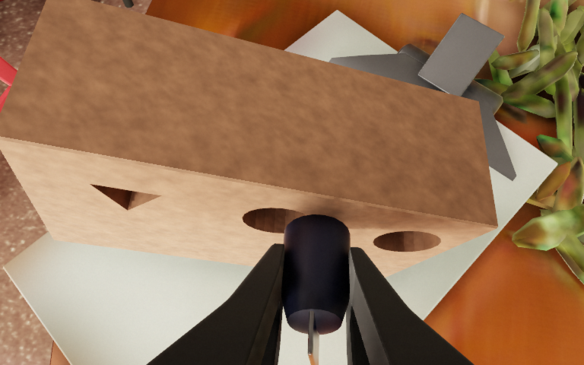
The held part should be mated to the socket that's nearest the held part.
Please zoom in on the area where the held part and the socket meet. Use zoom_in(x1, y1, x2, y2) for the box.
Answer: zoom_in(180, 115, 430, 365)
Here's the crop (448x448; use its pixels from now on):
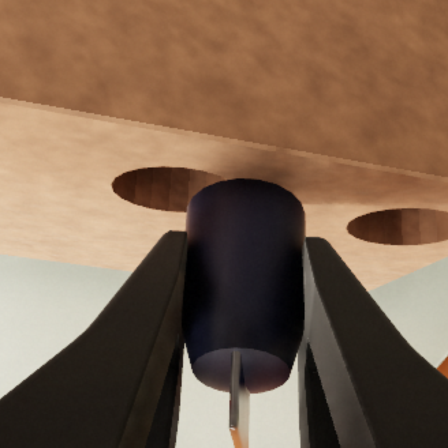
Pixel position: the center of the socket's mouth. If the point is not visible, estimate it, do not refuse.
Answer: (175, 191)
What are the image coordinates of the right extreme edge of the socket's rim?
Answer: (239, 194)
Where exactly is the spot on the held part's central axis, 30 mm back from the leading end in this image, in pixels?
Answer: (240, 402)
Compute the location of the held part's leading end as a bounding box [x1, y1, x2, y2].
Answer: [186, 178, 304, 250]
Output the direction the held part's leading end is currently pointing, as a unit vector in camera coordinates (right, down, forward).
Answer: [0.06, -0.72, 0.70]
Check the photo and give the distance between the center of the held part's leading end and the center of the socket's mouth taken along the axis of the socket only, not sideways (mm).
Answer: 3.8 mm
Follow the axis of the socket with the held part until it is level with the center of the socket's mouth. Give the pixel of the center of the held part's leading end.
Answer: (246, 193)
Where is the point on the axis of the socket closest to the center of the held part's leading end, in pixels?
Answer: (173, 213)
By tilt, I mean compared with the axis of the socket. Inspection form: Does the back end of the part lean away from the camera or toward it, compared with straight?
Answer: The back end leans 19° toward the camera.
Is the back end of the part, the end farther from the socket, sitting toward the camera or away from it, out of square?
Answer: Toward the camera
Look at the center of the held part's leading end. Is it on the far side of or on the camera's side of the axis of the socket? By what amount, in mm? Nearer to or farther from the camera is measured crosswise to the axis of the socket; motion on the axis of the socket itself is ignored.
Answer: Camera's side, 0.6 mm
